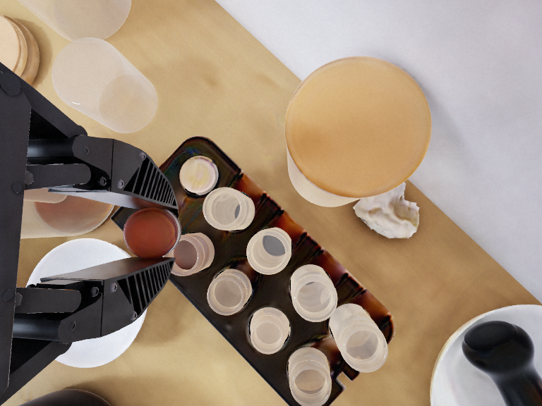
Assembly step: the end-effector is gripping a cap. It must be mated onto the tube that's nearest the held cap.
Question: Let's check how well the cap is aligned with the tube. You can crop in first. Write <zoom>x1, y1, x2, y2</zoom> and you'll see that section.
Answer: <zoom>90, 160, 250, 320</zoom>
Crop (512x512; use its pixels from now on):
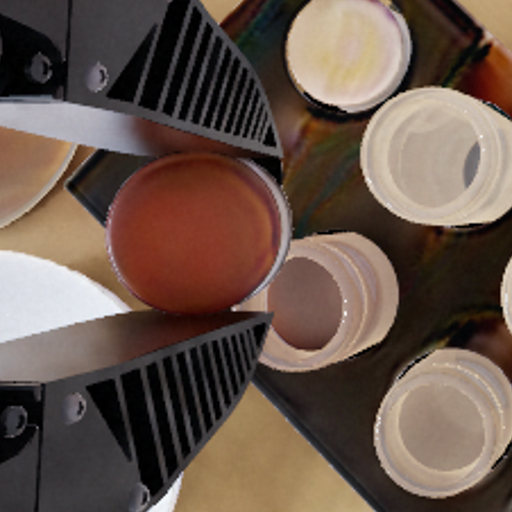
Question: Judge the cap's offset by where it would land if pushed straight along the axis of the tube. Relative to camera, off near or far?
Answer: Far
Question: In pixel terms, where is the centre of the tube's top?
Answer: [290, 308]
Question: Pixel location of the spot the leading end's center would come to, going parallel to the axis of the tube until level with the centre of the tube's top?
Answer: [241, 228]
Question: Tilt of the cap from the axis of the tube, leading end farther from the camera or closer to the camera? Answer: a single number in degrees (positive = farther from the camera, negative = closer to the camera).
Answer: 15.3
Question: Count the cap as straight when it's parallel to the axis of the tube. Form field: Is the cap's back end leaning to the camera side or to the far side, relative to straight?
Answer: The back end leans 15.3° to the camera side.
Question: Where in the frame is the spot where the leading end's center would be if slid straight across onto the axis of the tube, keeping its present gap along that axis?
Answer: [261, 316]
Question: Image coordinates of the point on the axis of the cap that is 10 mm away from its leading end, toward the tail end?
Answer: [199, 231]
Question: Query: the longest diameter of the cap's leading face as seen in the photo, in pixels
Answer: 171
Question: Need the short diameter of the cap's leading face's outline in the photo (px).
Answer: 160
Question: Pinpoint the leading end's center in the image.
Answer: [208, 229]
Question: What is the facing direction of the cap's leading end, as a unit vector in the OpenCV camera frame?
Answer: [-0.20, 0.06, 0.98]
